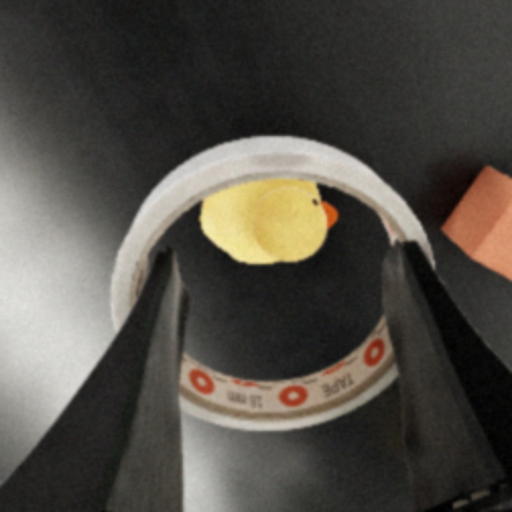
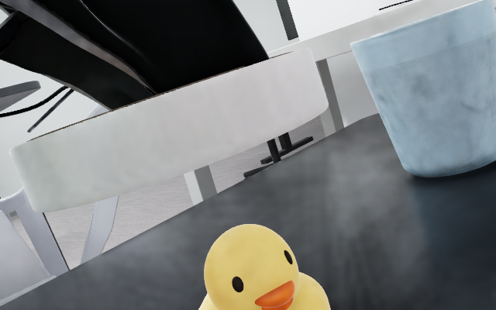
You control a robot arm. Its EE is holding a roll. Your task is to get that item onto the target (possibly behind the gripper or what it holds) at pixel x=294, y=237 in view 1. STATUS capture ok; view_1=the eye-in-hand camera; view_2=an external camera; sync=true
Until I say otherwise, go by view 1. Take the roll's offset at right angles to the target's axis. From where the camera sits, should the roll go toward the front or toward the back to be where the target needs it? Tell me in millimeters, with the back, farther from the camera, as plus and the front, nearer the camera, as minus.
-3.0 mm
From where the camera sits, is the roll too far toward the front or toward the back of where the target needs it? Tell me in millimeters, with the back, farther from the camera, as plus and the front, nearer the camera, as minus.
+3.0 mm
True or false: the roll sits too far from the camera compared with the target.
True
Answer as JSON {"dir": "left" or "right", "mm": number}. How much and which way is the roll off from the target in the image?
{"dir": "left", "mm": 10.1}
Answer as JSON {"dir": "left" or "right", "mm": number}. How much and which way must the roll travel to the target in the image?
{"dir": "right", "mm": 10.1}
